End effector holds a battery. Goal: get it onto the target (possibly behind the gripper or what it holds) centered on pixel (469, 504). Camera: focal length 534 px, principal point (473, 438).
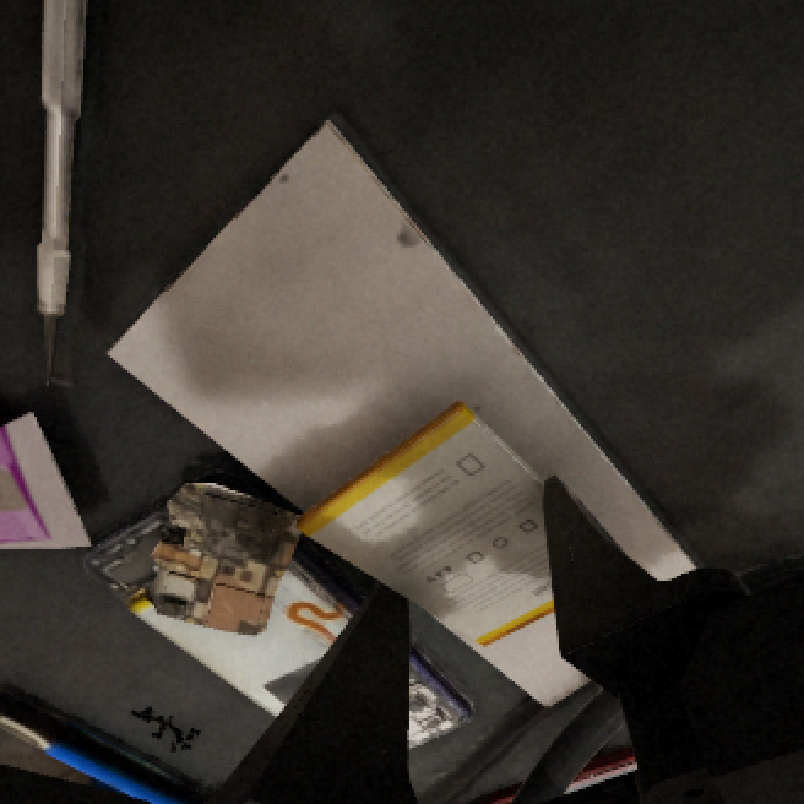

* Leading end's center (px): (473, 541)
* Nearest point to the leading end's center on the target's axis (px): (470, 542)
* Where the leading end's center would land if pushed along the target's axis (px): (472, 503)
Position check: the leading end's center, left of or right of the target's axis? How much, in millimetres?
Right, 1 mm
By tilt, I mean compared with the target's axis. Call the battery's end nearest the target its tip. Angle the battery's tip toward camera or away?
away
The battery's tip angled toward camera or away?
toward
